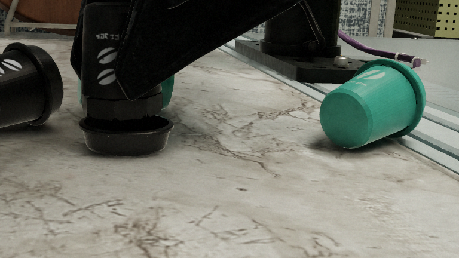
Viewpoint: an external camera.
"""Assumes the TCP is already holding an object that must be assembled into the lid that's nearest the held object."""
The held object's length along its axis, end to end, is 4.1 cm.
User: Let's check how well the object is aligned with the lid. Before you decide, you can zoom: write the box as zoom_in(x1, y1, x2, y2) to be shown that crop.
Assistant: zoom_in(20, 0, 240, 220)
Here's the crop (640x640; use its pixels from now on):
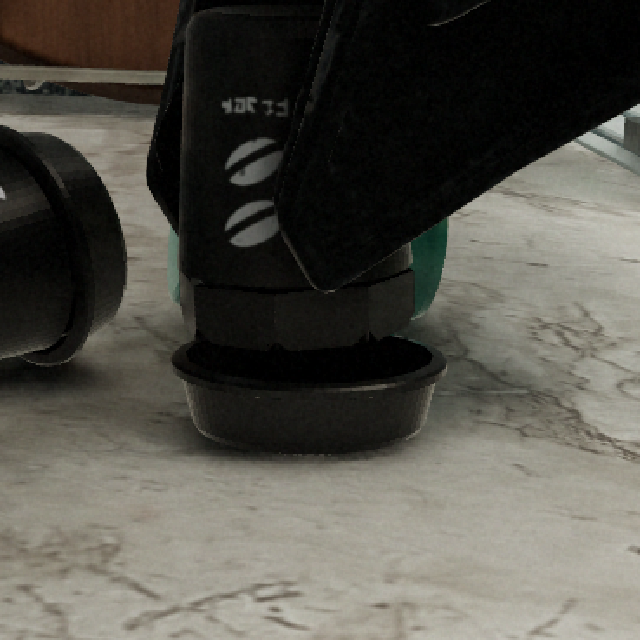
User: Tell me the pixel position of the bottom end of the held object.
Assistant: (297, 322)
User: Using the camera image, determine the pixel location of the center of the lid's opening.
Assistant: (310, 354)
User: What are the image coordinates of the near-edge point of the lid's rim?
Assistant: (311, 384)
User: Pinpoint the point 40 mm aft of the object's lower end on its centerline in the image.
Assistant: (286, 18)
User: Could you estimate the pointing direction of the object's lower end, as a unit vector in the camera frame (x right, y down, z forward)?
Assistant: [-0.01, 0.96, 0.27]
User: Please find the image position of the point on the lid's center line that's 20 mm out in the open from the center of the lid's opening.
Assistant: (312, 205)
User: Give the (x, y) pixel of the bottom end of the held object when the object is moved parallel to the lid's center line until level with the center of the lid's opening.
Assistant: (297, 350)
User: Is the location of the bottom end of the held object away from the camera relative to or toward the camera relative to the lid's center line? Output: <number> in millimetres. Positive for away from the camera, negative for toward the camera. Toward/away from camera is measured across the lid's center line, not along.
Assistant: 2.2
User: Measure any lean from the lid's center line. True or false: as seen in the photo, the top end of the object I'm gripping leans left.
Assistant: True
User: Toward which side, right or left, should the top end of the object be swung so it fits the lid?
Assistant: right
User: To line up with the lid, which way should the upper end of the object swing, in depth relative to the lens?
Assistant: Away from the lens
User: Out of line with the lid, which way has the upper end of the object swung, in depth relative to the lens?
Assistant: Toward the lens
